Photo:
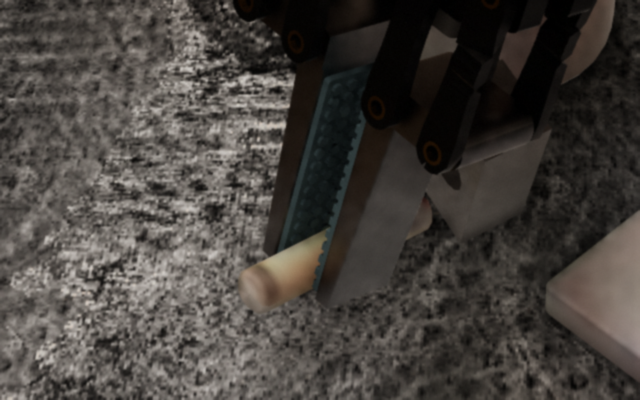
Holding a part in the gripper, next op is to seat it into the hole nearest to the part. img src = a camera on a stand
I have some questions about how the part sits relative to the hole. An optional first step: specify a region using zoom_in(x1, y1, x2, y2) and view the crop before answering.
zoom_in(400, 150, 550, 300)
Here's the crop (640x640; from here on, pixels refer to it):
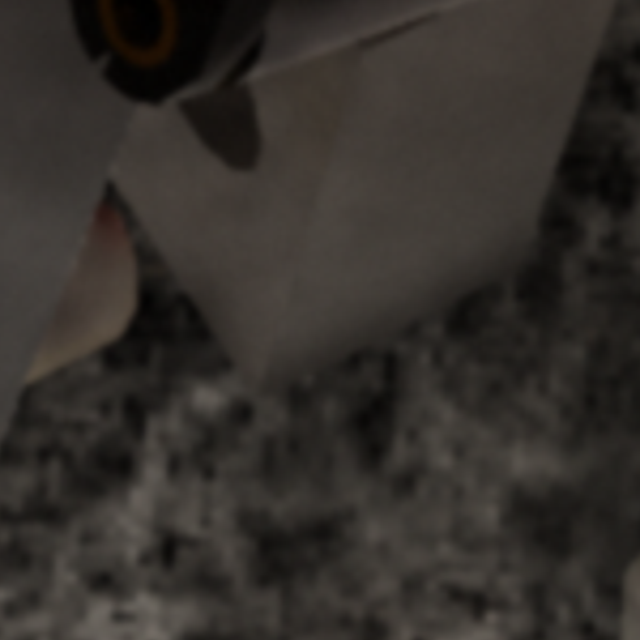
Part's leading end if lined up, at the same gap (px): [58, 147]
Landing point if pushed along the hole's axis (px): [228, 174]
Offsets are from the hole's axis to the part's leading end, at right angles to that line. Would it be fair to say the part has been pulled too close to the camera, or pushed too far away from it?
pushed
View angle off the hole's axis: 70°
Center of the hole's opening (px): [203, 76]
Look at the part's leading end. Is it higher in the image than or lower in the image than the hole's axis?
Lower
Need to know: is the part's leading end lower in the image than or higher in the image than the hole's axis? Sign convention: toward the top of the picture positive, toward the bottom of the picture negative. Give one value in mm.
-6.6
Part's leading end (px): [85, 245]
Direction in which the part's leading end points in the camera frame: [0.76, -0.37, 0.54]
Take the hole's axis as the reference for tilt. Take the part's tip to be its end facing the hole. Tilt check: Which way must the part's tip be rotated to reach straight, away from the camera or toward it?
The tip must be rotated 16° toward the camera.
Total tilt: 16°
